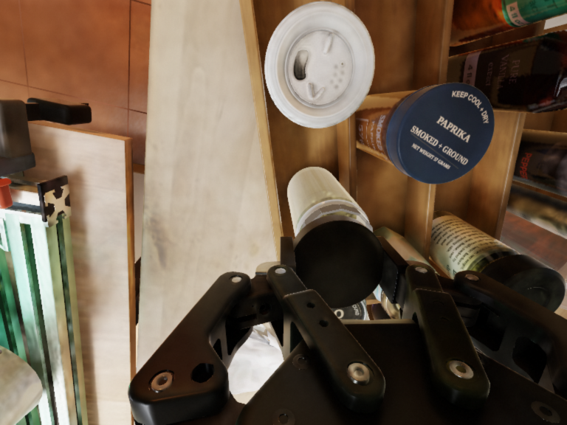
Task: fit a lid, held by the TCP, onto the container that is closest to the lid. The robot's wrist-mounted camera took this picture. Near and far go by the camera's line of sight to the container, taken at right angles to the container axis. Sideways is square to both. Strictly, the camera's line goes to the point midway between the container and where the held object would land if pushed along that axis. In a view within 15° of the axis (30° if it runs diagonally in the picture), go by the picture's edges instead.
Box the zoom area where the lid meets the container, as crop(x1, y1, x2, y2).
crop(250, 180, 400, 330)
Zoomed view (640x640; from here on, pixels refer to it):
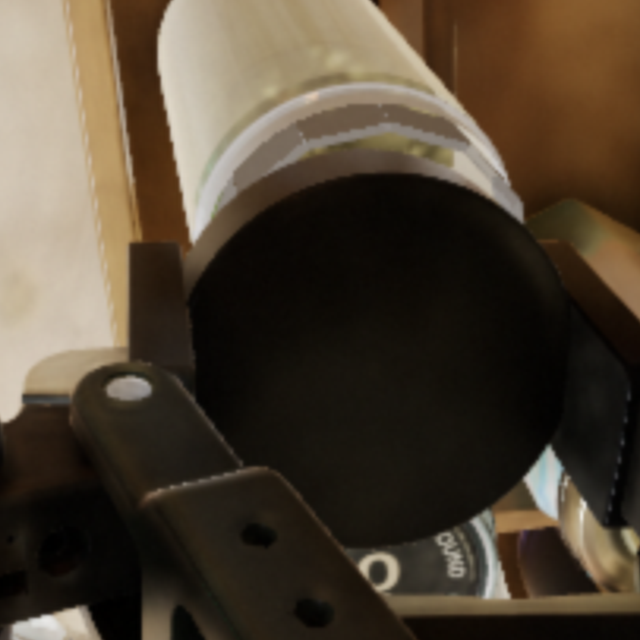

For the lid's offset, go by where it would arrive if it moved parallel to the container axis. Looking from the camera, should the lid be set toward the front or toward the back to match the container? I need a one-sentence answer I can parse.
It should be set toward the front.

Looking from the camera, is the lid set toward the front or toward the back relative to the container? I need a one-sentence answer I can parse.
It is set toward the back.

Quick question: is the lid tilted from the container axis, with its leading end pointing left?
Yes

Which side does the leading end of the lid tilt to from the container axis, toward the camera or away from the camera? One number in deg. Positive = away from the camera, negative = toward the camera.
8

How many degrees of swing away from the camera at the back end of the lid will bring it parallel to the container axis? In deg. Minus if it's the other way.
8
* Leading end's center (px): (354, 331)
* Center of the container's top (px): (371, 272)
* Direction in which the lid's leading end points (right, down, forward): [-0.04, -0.23, 0.97]
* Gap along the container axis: 0.75 cm
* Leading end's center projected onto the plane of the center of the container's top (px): (343, 302)
